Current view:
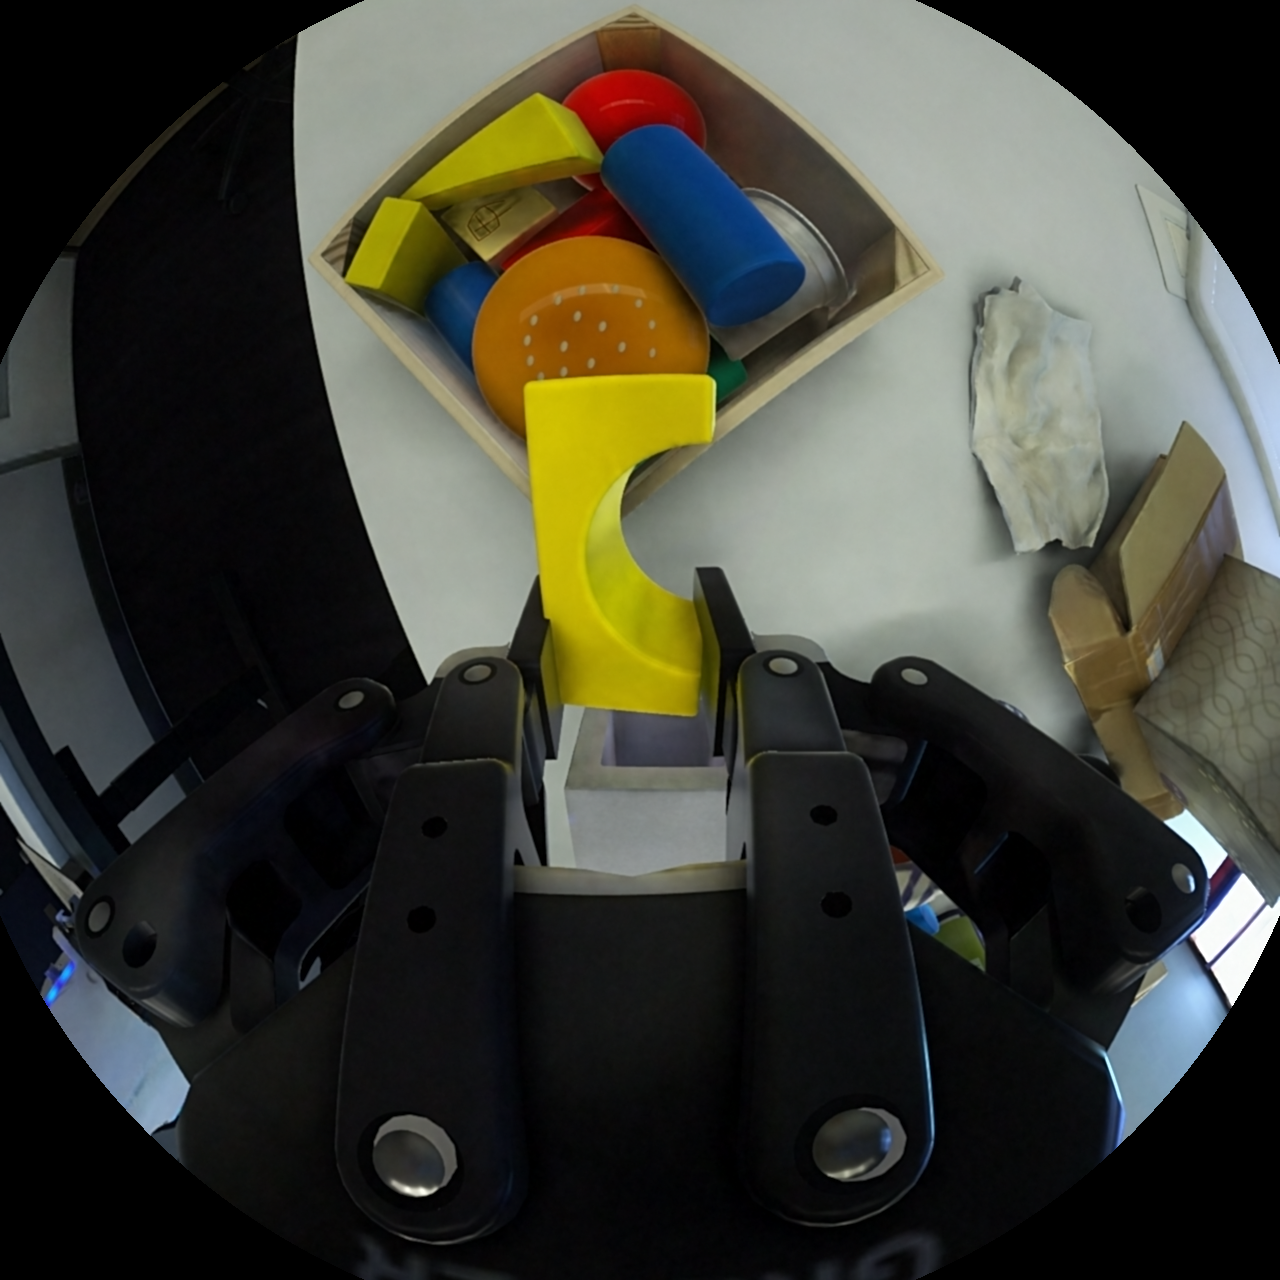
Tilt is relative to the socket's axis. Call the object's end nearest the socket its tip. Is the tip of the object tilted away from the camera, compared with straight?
Yes
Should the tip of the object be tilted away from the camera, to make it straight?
No
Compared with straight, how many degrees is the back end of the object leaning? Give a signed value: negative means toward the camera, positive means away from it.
-6°
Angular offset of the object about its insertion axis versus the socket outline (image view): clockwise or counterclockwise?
clockwise
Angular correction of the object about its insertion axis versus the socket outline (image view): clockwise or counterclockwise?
counterclockwise
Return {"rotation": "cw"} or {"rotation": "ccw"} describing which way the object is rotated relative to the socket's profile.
{"rotation": "cw"}
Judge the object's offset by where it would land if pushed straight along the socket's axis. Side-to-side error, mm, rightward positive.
-6 mm
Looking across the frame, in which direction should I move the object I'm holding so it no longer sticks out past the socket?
To the right.
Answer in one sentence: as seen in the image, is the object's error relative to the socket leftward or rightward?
Its error is leftward.
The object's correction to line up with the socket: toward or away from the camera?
Away
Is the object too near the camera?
Yes
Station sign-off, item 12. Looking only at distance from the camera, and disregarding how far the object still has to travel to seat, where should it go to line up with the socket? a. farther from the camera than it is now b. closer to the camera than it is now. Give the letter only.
a
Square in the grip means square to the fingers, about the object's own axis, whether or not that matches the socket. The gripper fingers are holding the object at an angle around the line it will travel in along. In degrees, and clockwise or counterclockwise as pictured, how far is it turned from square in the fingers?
11 degrees, clockwise
